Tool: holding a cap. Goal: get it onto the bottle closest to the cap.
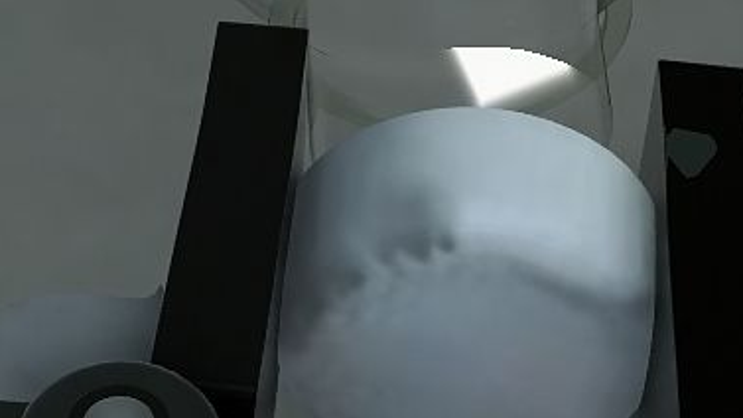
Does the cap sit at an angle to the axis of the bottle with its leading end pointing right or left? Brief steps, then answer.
Leading end at [471, 242]
10 mm back along its center line: [467, 346]
If it were straight, that would be at [483, 362]
The difference has a component of 14.0 px left
At about 14.06 px/mm, that's 14.0 / 14.06 = 1.0 mm
Its back end leans asin(1.0 / 10) = 6° that way, so its leading end points right
So: right
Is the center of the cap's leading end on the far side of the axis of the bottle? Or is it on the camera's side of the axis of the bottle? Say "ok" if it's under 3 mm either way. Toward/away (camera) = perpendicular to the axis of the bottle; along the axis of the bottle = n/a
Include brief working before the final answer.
Leading end at [471, 242], bottle at [462, 139]
Gap along the axis ≈ 4.3 mm
Pushed straight on, it lands at [466, 194]
Its miss has a component of 55.0 px away from the camera
Scale that way ≈ 7.56 px/mm
Offset = 55.0 / 7.56 = 7.3 mm
So: far side
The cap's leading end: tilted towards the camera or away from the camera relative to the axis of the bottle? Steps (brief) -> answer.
If it were straight, the cap would be seen about 58° from end-on
It's seen about 47° from end-on
Its back end leans 58 - 47 = 11° towards the camera, so its leading end points away from the camera
So: away
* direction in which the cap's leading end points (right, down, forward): [0.01, -0.60, 0.80]
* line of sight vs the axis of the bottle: 55 deg
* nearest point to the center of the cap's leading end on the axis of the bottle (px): [467, 188]
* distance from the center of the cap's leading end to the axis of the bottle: 7.3 mm
